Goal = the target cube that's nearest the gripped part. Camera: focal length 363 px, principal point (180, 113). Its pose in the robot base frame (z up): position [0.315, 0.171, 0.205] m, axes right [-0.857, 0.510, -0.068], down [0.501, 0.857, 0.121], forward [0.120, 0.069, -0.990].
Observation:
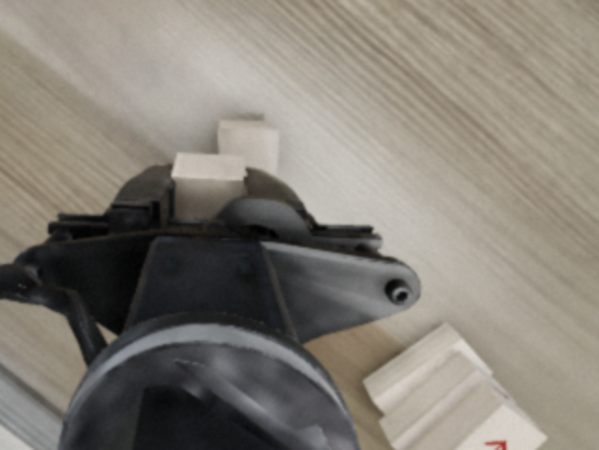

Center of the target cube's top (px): (248, 157)
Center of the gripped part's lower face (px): (208, 184)
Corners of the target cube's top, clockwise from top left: (220, 127), (280, 129), (276, 186), (218, 184)
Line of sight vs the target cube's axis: 15 deg
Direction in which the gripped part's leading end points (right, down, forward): [0.08, -0.20, 0.98]
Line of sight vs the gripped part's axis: 23 deg

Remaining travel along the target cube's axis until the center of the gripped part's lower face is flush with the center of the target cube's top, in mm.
Unclear at this size: about 10 to 29 mm. A closer look would help.
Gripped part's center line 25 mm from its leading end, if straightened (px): (208, 204)
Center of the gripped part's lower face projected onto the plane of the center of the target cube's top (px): (207, 172)

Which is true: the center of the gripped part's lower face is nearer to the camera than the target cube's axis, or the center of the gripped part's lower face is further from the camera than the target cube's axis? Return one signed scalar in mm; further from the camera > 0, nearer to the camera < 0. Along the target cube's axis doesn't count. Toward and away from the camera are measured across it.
3.2

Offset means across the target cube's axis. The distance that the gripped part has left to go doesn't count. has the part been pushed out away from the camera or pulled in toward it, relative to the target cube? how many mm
pushed out away from the camera, 3.2 mm

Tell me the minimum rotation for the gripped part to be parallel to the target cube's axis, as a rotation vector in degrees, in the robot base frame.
[4, -3, 0]

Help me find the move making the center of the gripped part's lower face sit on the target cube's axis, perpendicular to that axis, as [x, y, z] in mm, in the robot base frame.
[-21.4, 3.1, 0.0]

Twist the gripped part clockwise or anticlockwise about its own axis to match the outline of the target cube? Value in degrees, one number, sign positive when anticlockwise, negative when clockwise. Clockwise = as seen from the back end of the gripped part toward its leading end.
0

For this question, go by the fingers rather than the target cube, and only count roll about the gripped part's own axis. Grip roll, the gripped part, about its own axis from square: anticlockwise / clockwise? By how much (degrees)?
Clockwise, 1 deg

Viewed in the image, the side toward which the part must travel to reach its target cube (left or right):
Right

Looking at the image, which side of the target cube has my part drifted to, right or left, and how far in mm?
Left, 21.4 mm

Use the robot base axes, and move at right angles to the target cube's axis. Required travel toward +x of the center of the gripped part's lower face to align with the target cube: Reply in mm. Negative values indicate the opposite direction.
-21.4

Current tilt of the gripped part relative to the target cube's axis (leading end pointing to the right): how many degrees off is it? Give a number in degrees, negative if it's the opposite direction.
2

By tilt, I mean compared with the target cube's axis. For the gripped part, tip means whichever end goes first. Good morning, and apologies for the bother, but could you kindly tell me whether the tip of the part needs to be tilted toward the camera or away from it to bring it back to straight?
Away

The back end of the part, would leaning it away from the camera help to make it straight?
No
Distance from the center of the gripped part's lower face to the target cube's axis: 21.6 mm
